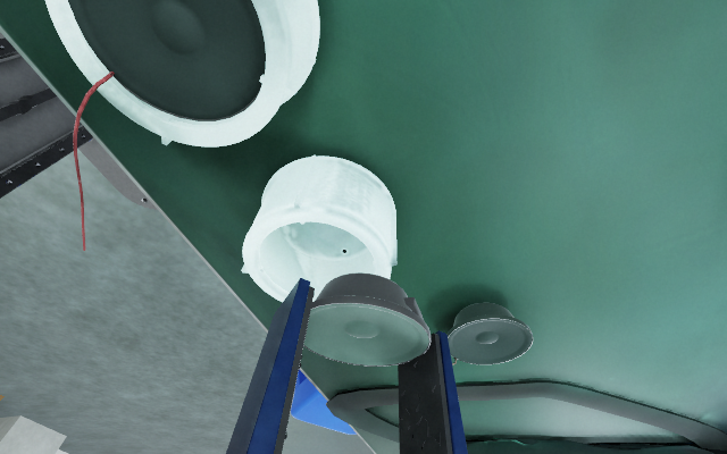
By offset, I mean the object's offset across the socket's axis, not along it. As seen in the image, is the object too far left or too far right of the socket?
Too far right
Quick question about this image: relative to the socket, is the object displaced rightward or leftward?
It's displaced rightward.
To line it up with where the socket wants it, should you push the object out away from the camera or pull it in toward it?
Pull in
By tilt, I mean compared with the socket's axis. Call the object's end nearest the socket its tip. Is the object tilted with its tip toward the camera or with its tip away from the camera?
It's tilted 7° with its tip toward the camera.
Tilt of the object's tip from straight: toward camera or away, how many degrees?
Toward, 7°
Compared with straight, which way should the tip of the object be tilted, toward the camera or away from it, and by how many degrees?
Away from the camera, 7°
